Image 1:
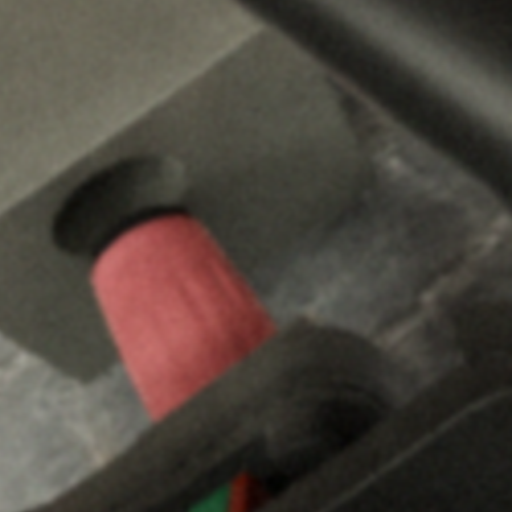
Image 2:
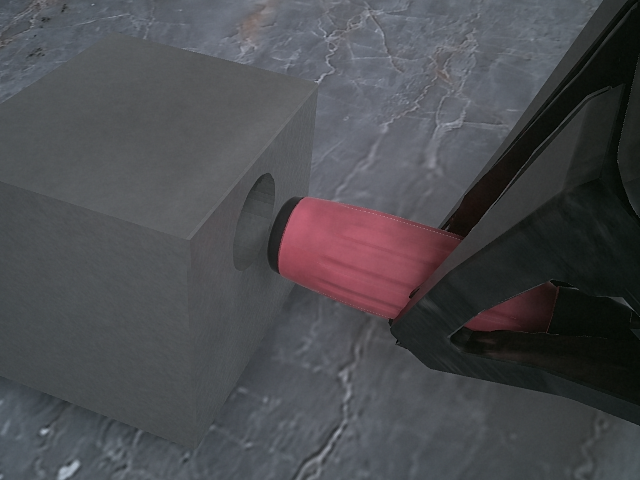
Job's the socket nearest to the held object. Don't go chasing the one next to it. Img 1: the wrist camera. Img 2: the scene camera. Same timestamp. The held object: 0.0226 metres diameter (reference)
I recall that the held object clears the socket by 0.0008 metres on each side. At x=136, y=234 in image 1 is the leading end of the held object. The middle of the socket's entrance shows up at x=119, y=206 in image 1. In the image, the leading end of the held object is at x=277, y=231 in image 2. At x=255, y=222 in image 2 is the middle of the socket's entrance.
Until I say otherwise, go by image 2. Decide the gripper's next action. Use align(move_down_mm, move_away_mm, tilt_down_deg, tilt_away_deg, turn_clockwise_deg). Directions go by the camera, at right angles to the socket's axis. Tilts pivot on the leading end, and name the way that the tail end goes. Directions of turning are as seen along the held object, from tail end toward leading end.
align(-0.3, -0.2, -1, 1, 0)
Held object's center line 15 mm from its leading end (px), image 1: x=177, y=308
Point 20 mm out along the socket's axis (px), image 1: x=176, y=301
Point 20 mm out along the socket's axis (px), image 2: x=334, y=246
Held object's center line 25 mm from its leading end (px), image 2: x=378, y=263
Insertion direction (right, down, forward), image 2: [-0.94, -0.28, 0.21]
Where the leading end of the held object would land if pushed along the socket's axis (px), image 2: x=254, y=224
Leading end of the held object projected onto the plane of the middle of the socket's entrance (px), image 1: x=120, y=207
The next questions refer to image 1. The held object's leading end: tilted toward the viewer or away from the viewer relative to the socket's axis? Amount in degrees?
0°
